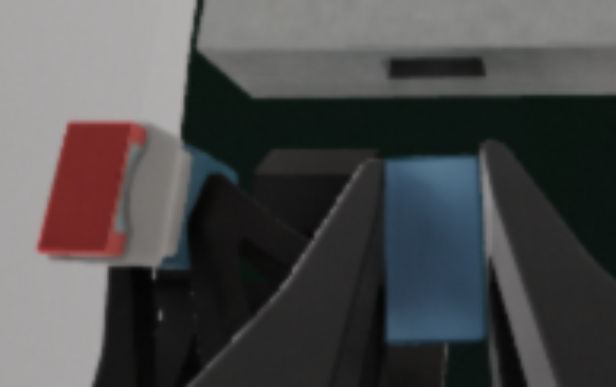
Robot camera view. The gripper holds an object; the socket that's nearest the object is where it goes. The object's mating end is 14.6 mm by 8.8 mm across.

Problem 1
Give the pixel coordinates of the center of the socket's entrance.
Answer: (433, 68)

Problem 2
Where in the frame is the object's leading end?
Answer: (432, 155)

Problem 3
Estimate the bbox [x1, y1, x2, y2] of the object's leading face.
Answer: [377, 151, 483, 160]

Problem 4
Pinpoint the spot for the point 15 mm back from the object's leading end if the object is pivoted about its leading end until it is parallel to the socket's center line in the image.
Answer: (429, 268)

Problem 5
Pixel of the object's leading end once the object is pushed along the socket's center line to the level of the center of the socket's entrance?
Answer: (434, 67)

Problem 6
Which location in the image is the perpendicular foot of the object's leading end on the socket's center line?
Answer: (431, 156)

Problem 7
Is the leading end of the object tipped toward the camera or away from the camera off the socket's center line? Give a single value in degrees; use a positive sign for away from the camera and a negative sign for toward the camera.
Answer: -7

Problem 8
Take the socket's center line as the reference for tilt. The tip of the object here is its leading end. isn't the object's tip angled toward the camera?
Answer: yes

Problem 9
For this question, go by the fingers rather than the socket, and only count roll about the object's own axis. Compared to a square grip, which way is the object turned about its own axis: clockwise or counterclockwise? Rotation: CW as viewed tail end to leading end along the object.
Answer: counterclockwise

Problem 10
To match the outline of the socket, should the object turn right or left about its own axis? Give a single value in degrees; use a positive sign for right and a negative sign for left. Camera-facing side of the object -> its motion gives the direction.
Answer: 0

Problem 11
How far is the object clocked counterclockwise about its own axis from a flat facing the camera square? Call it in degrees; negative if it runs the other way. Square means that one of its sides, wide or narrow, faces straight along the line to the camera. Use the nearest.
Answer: 6

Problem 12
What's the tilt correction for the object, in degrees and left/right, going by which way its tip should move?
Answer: 3° right

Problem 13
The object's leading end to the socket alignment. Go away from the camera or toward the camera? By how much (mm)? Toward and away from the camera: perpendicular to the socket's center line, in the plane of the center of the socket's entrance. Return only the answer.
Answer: 0.3 mm away

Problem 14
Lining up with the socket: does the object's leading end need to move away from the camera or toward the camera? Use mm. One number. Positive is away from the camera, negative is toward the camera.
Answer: 0.3
